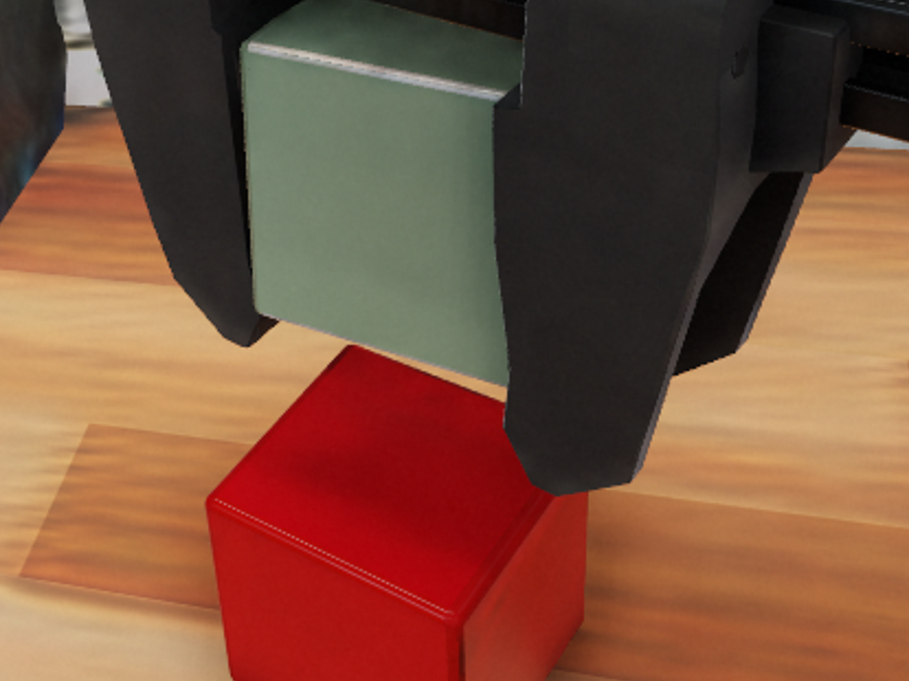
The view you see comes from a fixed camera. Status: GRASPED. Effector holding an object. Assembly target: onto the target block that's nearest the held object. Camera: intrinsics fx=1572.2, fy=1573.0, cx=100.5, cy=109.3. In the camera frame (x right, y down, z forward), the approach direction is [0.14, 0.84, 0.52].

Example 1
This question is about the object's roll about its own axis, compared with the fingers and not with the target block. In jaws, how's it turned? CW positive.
-9°
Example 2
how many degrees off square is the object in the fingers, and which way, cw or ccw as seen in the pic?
9° ccw
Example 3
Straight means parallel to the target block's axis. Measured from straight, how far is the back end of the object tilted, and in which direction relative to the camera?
5°, away from the camera
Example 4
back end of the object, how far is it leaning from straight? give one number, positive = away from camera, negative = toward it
+5°
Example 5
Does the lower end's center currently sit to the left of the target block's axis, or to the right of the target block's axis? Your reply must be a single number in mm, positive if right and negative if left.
7
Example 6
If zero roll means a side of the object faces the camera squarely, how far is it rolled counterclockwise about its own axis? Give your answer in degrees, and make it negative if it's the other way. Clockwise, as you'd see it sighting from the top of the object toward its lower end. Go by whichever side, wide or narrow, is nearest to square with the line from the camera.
-22
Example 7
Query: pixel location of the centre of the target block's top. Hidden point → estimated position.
(396, 464)
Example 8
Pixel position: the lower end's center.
(460, 277)
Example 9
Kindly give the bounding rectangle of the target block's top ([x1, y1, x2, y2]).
[197, 336, 594, 623]
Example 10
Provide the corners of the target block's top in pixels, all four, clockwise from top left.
(347, 336), (594, 430), (457, 623), (197, 497)
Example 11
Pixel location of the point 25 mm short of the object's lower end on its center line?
(464, 40)
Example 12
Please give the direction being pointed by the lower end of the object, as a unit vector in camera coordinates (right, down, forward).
[0.09, 0.89, 0.45]
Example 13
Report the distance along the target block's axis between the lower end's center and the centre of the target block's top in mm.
24 mm
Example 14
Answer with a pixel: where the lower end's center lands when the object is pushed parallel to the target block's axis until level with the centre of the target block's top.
(465, 461)
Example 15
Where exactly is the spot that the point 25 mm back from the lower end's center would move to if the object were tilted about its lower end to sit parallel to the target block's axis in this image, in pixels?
(454, 52)
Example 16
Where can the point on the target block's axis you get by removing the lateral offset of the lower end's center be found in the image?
(385, 280)
